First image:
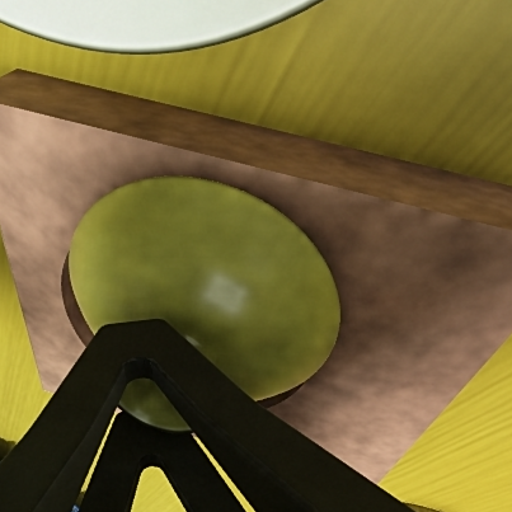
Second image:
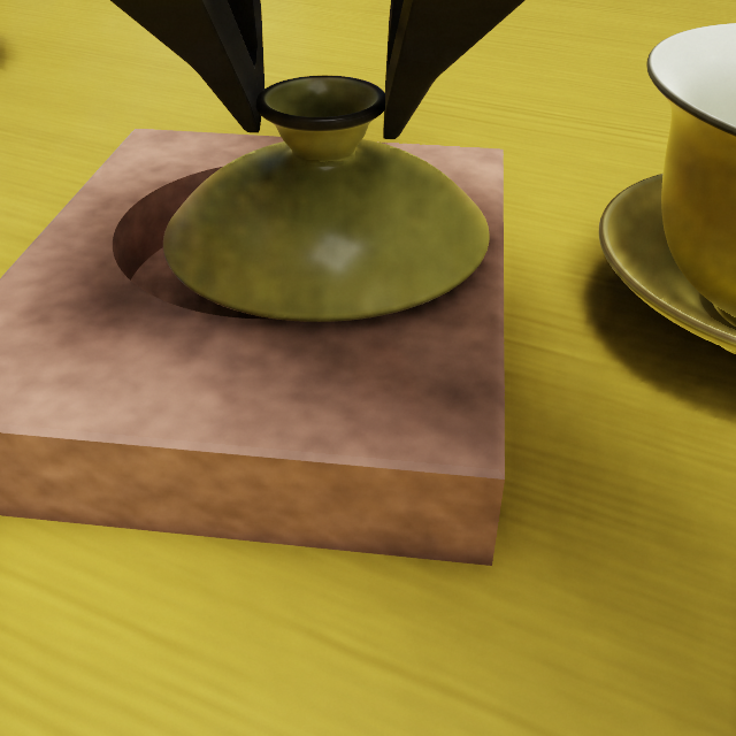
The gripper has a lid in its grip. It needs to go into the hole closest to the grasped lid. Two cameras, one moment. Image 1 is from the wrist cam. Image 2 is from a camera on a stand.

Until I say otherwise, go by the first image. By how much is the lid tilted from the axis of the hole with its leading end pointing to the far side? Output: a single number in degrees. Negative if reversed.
-0.9
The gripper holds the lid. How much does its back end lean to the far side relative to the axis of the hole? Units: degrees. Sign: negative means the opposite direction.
+0.9
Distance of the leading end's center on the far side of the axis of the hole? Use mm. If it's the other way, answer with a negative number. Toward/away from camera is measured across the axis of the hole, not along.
-12.5
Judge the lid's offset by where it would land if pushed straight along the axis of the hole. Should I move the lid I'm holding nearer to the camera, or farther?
I should move it farther.
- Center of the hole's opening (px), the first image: (184, 331)
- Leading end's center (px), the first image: (198, 308)
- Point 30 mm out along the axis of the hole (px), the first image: (148, 409)
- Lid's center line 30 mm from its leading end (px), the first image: (162, 389)
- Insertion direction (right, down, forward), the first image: [0.27, -0.70, 0.66]
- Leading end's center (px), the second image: (327, 233)
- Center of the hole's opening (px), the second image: (280, 227)
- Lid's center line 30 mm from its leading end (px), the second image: (322, 109)
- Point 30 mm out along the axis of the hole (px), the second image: (273, 105)
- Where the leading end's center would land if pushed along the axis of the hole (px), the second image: (327, 237)
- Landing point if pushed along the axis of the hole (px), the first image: (200, 305)
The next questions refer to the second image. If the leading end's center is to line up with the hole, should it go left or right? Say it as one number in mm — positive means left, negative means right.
+11.0
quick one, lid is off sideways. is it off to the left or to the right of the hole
to the right
